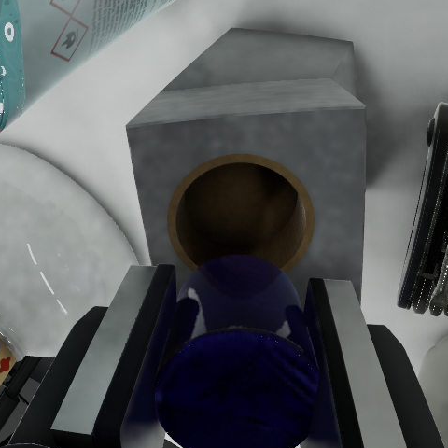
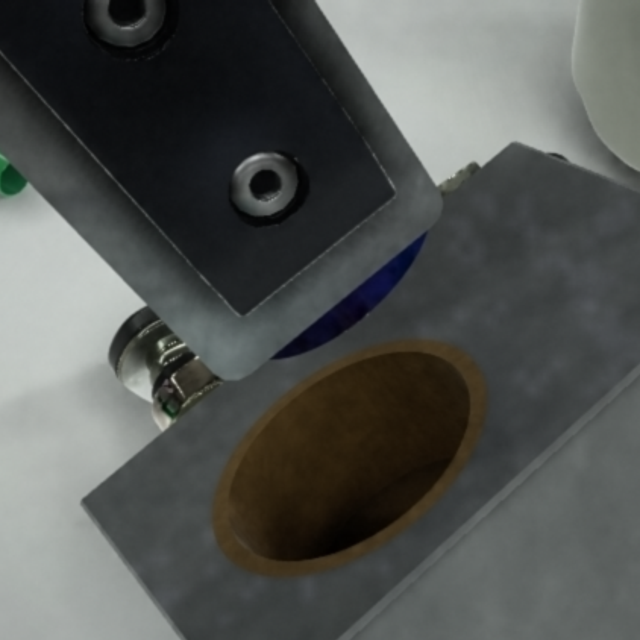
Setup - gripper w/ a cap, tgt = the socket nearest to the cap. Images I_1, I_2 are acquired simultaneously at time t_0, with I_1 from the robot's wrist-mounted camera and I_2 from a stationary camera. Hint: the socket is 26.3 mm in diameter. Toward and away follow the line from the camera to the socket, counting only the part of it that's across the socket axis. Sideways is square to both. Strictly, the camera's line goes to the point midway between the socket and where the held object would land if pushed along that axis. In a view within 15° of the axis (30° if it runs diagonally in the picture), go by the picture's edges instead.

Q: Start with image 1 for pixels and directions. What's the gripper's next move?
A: Tilt the cap's rear end 7.6° away from the viewer, pivoting on its leading end. Shift the cap 9.0 mm toward the viewer. Then push it straight in.
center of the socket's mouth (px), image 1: (240, 225)
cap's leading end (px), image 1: (238, 311)
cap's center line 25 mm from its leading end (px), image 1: (239, 398)
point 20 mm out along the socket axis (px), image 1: (240, 276)
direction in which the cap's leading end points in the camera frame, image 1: [-0.05, -0.41, 0.91]
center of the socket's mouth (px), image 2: (346, 450)
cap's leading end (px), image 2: (330, 262)
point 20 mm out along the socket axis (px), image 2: (229, 299)
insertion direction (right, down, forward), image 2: [0.39, 0.66, 0.65]
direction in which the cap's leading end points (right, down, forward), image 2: [0.49, 0.57, 0.66]
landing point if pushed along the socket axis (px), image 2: (422, 394)
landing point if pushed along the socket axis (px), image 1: (238, 263)
